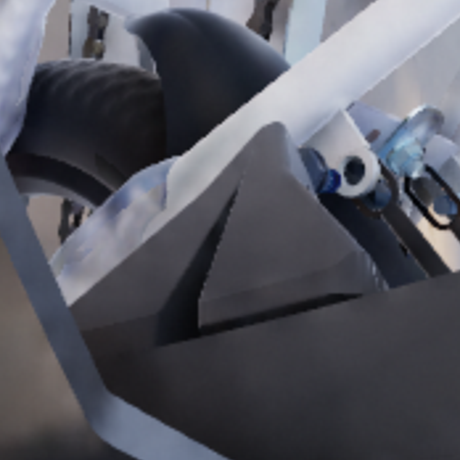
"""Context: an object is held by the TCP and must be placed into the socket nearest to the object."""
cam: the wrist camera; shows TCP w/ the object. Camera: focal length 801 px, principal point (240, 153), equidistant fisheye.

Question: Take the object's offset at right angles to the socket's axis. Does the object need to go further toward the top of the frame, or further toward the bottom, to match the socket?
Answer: Further toward the top
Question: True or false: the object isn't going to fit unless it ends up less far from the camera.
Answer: True
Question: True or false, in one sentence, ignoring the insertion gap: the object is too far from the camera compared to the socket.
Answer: True, it is too far from the camera.
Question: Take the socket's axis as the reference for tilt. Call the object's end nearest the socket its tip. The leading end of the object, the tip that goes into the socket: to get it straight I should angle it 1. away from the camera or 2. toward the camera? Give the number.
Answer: 2
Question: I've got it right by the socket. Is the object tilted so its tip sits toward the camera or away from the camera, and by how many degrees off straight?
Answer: Tip away from the camera, 10.8°
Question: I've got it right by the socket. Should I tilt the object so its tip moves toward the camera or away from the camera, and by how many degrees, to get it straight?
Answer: Tip toward the camera, 10.8°
